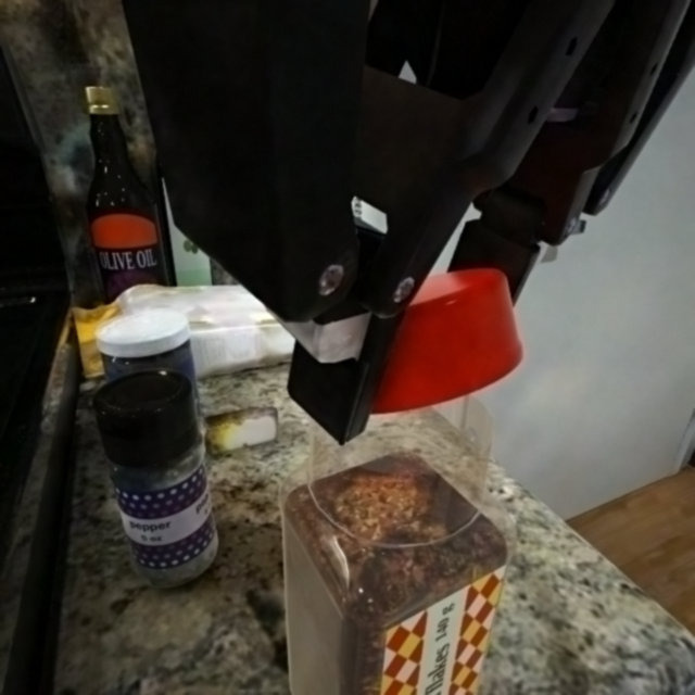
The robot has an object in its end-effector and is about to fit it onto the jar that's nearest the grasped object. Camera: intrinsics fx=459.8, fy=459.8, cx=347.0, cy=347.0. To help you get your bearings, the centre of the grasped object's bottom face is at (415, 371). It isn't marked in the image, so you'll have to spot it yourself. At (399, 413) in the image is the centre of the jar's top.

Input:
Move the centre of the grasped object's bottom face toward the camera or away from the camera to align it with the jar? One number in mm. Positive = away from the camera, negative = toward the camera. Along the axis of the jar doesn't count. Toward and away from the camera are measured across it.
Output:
-4.4
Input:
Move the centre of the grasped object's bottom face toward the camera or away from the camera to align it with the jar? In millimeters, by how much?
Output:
Toward, 4.4 mm
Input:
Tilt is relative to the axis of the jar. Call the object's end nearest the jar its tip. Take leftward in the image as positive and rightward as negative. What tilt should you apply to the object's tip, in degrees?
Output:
17°
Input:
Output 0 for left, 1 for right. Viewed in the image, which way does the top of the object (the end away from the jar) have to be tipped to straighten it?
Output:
1
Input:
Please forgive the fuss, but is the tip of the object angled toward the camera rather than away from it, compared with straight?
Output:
Yes
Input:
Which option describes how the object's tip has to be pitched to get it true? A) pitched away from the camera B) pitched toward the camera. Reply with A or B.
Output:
A
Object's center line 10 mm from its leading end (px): (406, 336)
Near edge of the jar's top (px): (393, 474)
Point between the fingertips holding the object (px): (397, 380)
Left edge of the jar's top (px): (310, 405)
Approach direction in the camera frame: [-0.01, 0.90, 0.43]
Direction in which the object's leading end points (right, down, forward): [0.26, 0.94, 0.21]
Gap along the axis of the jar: 11.4 mm
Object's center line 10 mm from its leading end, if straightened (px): (417, 337)
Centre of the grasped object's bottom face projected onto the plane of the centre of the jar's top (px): (412, 406)
